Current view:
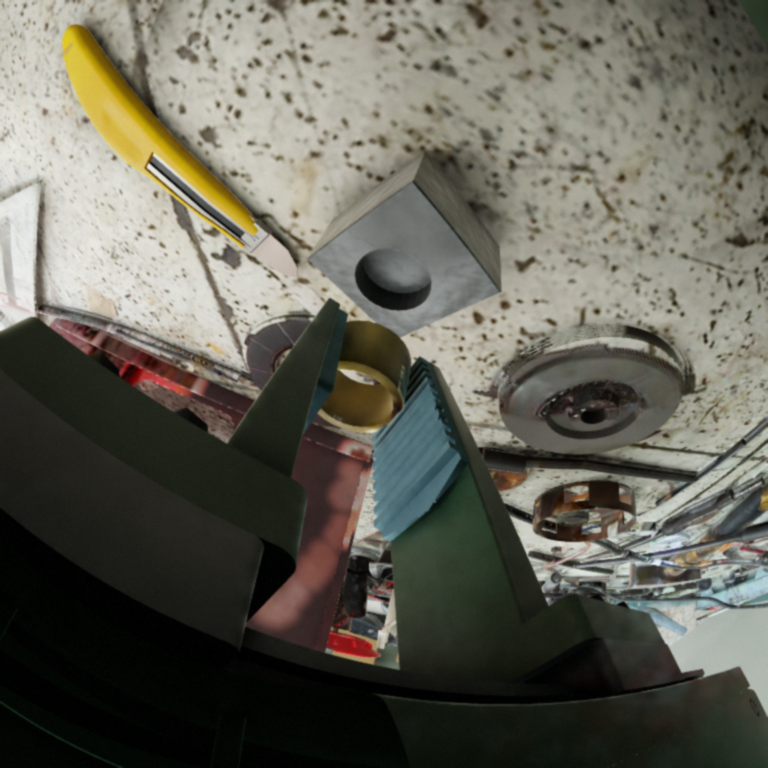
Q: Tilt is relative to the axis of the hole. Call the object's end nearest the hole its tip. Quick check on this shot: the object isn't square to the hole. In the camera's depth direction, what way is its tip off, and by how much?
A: Away from the camera, 9°
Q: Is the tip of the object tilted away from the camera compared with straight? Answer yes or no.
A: yes
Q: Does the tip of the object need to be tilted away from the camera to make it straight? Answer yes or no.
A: no
